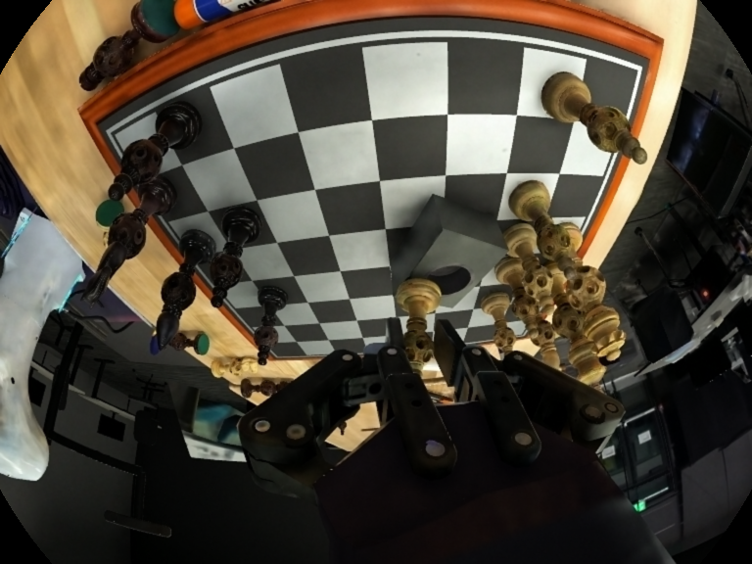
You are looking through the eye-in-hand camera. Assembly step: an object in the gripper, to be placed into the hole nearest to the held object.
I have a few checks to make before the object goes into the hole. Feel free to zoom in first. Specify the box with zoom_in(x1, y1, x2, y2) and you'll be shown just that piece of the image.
zoom_in(320, 240, 480, 400)
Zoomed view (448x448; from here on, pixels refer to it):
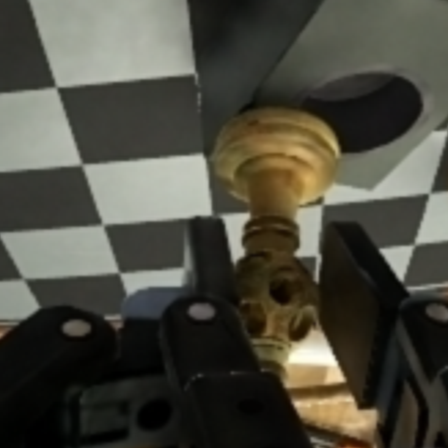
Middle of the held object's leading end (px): (278, 143)
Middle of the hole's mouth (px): (358, 115)
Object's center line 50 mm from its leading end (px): (263, 341)
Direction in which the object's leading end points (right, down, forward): [0.14, -0.77, 0.63]
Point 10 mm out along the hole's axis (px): (365, 149)
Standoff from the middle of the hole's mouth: 6 mm
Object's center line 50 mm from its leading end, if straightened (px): (304, 345)
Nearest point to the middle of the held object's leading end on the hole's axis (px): (362, 137)

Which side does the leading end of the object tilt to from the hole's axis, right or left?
Right

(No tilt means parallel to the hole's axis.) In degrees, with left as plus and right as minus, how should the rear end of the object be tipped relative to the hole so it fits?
-9°

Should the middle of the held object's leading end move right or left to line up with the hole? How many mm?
Right, 20 mm

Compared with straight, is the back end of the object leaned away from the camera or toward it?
Toward the camera

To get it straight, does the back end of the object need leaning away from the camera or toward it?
Away from the camera
